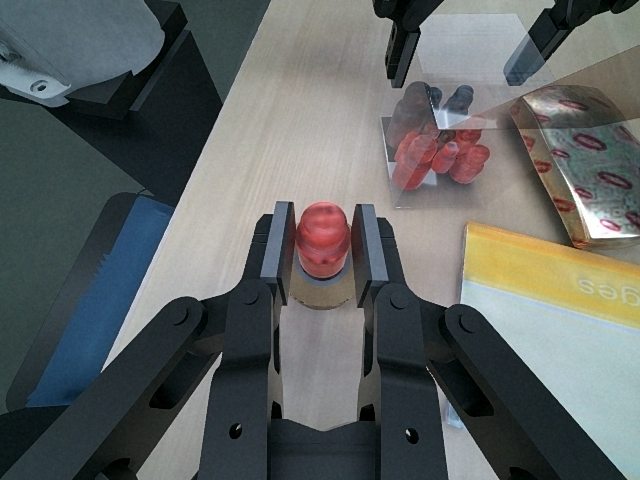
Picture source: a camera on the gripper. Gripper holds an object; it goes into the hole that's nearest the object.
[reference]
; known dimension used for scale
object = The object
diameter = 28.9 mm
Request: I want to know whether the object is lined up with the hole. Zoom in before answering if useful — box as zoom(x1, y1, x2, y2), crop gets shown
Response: zoom(250, 190, 360, 300)
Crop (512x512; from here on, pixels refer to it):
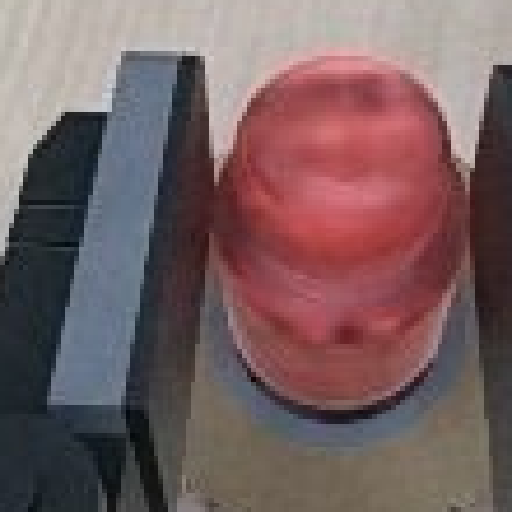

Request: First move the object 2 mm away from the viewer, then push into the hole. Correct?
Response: Yes. It's already straight, so go ahead.
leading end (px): (336, 304)
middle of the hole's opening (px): (337, 318)
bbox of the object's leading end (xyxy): [229, 205, 443, 410]
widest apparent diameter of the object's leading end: 214 px
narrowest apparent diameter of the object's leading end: 204 px
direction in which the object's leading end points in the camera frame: [0.00, 0.35, 0.94]

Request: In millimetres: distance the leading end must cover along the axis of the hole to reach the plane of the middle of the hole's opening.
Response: Unclear from this far: probably 8 to 25 mm. A closer look would help.
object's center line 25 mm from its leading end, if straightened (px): (338, 241)
